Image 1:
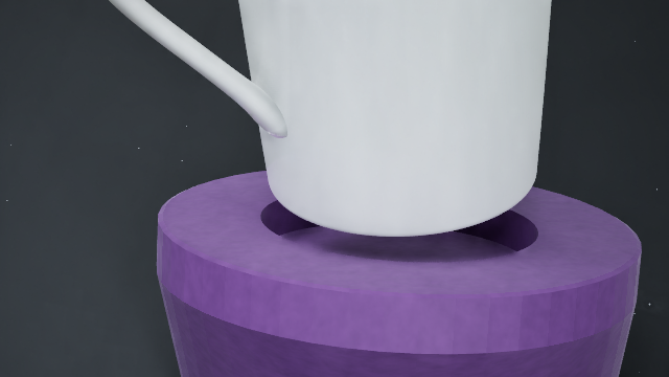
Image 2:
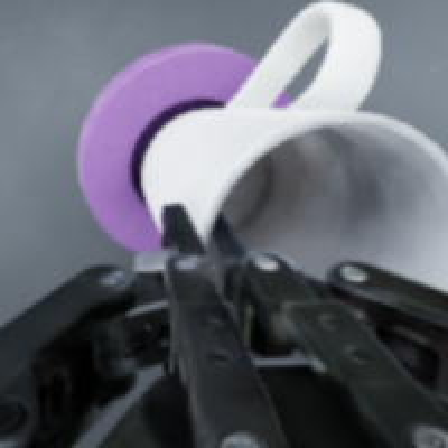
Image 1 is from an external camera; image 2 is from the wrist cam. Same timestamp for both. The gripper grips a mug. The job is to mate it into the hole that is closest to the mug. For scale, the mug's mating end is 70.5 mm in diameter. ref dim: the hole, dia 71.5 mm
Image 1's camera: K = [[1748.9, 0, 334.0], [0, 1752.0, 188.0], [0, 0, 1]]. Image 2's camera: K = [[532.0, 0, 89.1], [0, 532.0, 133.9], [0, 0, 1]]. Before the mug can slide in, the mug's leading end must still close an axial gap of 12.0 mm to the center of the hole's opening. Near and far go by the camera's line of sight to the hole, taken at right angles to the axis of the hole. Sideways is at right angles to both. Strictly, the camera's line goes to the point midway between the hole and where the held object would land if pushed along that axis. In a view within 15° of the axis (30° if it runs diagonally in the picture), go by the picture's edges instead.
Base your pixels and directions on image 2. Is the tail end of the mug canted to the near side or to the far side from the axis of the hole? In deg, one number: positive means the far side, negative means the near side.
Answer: -14

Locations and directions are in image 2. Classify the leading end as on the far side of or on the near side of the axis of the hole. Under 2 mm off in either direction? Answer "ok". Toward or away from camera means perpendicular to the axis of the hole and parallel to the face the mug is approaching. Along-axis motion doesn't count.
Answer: Far side

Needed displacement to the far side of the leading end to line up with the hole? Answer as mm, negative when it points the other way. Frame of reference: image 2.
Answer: -3
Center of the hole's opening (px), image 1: [399, 222]
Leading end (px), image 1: [402, 173]
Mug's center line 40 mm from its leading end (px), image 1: [396, 29]
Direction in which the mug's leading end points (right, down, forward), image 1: [0.05, 0.89, 0.46]
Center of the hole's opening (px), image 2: [194, 161]
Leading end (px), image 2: [206, 174]
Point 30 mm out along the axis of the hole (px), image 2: [216, 185]
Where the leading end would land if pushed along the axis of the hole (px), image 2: [198, 165]
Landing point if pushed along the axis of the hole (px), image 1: [399, 218]
